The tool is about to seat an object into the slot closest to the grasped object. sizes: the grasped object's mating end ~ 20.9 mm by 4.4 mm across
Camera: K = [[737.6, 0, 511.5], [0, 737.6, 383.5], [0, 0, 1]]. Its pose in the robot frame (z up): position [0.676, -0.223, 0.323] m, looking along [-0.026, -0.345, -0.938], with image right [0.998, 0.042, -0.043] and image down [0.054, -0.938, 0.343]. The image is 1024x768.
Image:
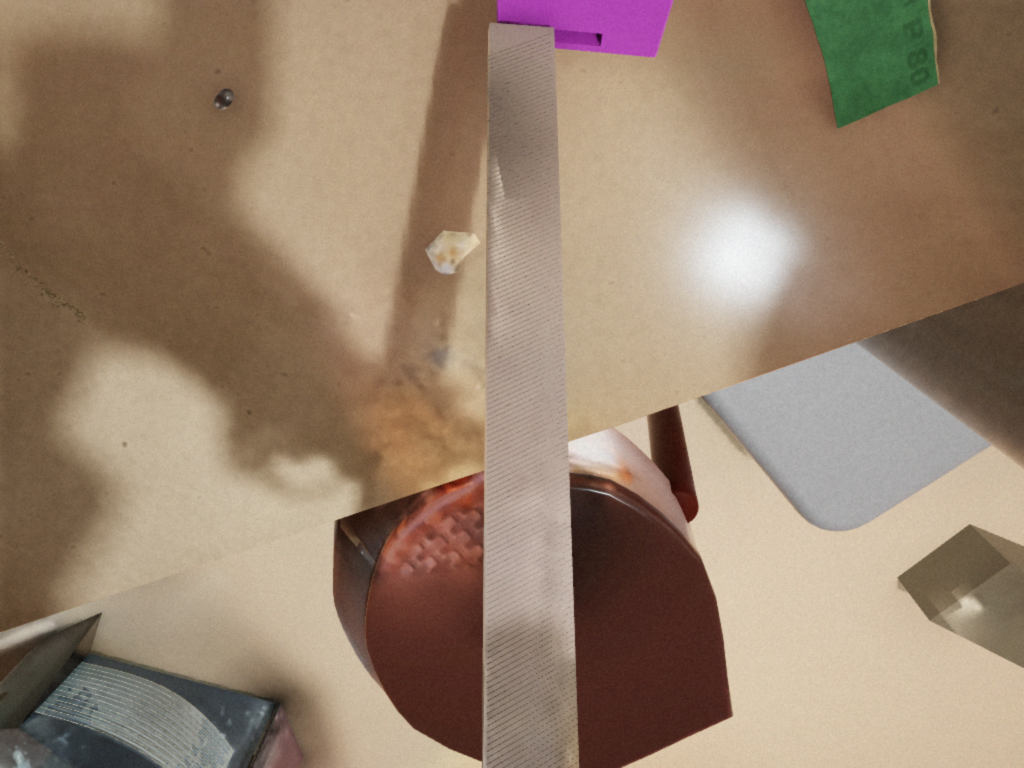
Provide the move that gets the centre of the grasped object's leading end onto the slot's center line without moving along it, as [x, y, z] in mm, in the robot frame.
[13.7, -3.8, -4.9]
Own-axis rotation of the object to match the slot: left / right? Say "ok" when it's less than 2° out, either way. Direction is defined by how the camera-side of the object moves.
Left
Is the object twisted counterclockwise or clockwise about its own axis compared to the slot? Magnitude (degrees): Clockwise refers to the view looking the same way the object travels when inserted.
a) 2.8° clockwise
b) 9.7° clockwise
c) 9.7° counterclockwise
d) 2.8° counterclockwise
b
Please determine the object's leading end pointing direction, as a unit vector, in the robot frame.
[-0.06, 0.85, -0.53]
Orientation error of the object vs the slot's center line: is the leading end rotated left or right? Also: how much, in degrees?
5.4° left
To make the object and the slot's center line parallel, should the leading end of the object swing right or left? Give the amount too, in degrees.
5.4° right
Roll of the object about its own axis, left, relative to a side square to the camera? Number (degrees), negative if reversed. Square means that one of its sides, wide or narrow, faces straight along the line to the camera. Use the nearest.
-10.9
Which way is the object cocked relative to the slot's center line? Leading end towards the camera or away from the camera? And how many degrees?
1.1° towards
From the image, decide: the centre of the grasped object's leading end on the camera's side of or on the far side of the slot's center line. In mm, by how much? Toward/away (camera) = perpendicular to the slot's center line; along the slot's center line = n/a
5.6 mm to the camera's side
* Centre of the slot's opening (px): [565, 36]
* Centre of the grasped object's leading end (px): [521, 27]
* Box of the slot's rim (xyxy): [530, 27, 602, 45]
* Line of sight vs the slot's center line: 51.7°
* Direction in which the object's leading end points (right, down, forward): [0.00, -0.98, 0.20]
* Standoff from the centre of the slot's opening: 2.8 mm
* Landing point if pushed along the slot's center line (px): [522, 19]
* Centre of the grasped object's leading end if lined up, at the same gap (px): [565, 44]
